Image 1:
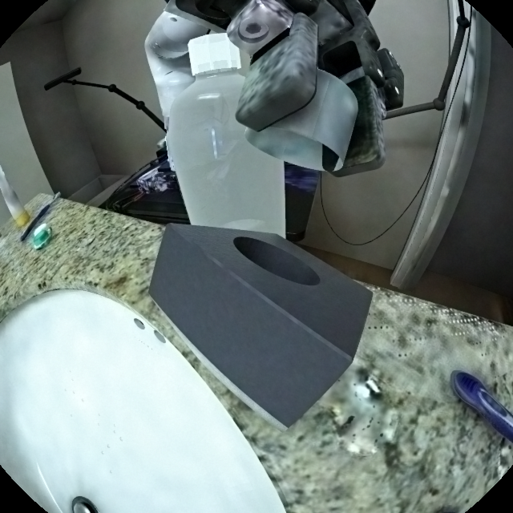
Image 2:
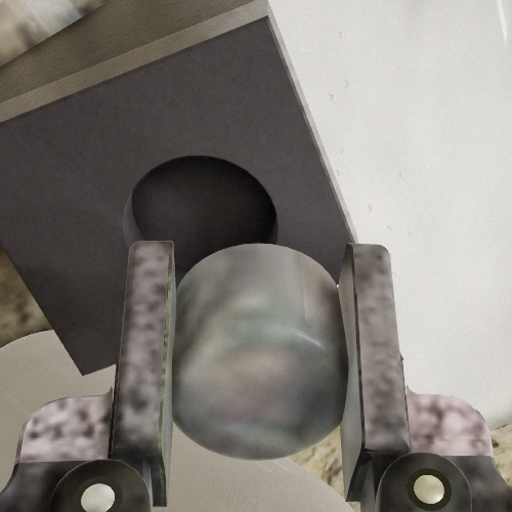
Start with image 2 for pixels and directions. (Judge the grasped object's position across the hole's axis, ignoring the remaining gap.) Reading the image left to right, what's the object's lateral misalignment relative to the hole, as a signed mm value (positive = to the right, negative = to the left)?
+12 mm

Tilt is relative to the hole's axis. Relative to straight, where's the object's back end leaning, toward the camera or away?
It's leaning away from the camera.

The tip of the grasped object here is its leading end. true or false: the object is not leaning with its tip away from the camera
true

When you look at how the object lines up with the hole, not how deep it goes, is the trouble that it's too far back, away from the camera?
Yes

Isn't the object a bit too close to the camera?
No
